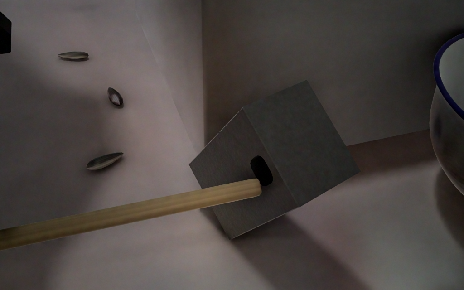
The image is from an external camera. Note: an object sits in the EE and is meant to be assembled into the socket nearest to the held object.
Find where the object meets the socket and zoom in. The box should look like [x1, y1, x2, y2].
[190, 130, 310, 250]
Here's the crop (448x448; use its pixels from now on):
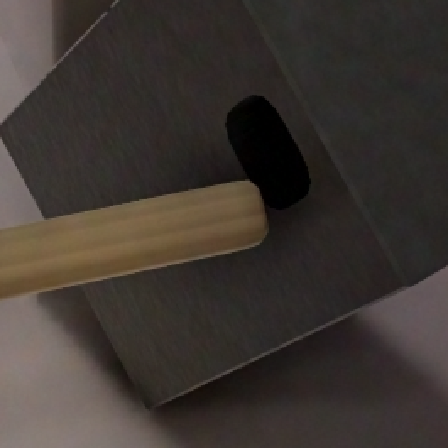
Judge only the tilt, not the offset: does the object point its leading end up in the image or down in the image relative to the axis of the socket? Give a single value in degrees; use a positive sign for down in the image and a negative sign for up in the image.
+15
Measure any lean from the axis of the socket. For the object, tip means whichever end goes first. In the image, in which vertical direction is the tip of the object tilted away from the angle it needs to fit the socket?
Down
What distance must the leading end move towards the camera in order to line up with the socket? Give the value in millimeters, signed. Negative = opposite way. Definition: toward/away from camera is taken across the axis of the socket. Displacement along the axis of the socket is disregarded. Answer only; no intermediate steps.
+2.6
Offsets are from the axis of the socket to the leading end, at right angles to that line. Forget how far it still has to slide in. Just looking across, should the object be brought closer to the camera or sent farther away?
closer
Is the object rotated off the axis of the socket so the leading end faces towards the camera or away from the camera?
towards
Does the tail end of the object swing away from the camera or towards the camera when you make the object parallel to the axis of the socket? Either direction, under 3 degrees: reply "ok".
towards
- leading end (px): (262, 211)
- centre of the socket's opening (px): (266, 153)
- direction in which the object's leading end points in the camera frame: [0.96, -0.18, 0.20]
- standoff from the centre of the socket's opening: 2.2 mm
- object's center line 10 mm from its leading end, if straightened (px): (185, 251)
